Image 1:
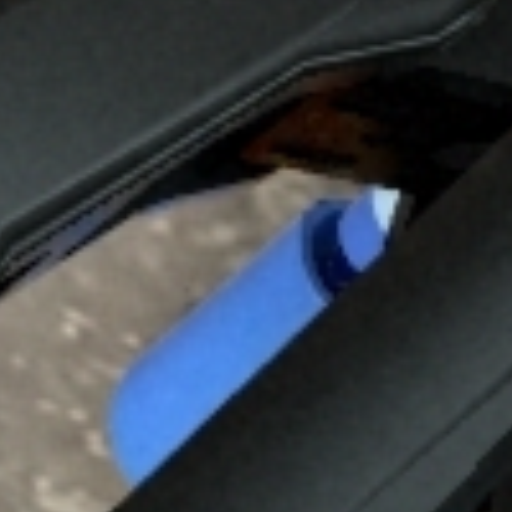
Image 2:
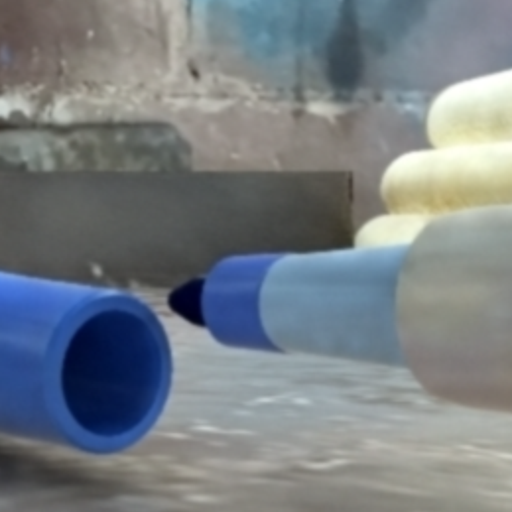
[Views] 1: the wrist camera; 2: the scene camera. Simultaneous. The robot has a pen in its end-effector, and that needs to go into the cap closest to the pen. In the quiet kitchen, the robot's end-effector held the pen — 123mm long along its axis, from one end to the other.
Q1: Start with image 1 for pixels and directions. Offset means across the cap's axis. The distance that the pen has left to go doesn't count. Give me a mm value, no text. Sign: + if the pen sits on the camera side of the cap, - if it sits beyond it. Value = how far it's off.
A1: 8

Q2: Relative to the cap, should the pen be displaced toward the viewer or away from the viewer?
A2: Away from the viewer

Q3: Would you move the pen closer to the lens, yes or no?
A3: No

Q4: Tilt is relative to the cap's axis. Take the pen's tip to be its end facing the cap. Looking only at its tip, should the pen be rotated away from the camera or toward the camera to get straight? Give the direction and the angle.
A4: Toward the camera, 3°

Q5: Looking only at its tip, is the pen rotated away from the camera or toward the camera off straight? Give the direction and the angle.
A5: Away from the camera, 3°
